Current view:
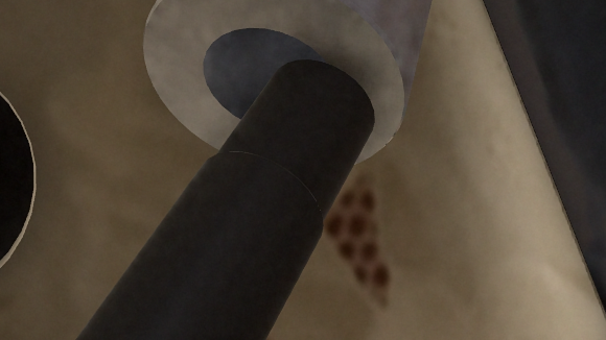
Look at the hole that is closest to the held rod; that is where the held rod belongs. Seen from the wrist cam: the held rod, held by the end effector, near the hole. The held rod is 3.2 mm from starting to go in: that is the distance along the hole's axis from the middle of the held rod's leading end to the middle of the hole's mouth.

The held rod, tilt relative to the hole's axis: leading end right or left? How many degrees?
10° right

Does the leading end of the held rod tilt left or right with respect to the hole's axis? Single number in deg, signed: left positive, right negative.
-10

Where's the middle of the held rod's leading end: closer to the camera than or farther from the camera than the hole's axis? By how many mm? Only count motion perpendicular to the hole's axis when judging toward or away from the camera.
3.4 mm closer

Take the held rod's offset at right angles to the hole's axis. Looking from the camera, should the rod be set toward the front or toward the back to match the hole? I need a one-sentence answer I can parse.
It should be set toward the back.

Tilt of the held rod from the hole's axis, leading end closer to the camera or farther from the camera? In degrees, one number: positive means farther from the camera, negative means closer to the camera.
1

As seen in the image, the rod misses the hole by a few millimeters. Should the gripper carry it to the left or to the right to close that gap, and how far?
To the left, 6.6 mm
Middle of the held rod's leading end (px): [322, 102]
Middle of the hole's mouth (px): [269, 83]
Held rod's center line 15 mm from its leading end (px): [266, 193]
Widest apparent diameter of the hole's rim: 140 px
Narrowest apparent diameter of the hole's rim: 97 px
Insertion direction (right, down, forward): [0.28, -0.70, 0.66]
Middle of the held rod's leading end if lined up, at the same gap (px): [262, 101]
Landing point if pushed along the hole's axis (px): [329, 83]
